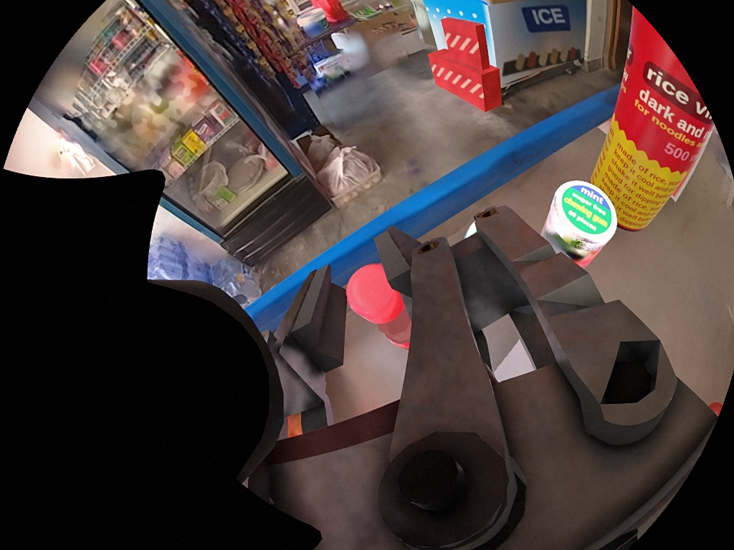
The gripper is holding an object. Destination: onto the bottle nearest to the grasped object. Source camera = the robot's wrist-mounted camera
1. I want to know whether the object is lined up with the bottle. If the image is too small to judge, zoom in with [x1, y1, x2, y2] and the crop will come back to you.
[310, 230, 440, 360]
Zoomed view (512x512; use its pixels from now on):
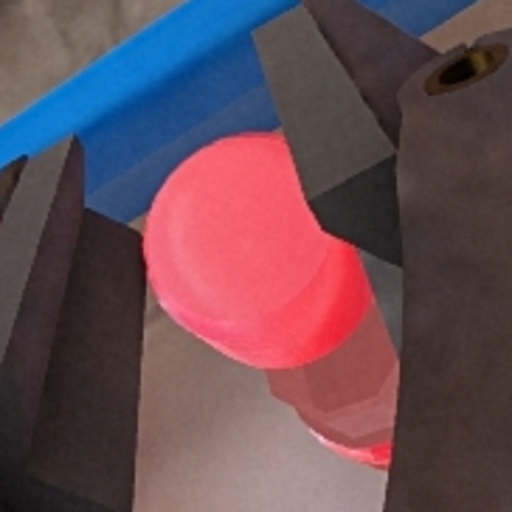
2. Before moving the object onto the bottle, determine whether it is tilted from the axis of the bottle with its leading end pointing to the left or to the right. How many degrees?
2° left
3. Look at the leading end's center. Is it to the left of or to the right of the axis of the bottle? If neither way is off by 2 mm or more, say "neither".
left
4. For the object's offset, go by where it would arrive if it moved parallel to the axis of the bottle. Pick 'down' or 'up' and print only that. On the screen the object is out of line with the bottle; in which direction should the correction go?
down
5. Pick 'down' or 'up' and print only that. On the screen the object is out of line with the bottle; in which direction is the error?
up
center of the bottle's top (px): [333, 341]
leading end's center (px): [280, 270]
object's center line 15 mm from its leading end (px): [248, 237]
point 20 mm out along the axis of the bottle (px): [291, 307]
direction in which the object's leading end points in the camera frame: [0.33, 0.37, 0.87]
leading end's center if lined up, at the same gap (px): [324, 334]
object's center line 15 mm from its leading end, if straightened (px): [244, 239]
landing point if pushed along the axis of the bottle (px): [291, 280]
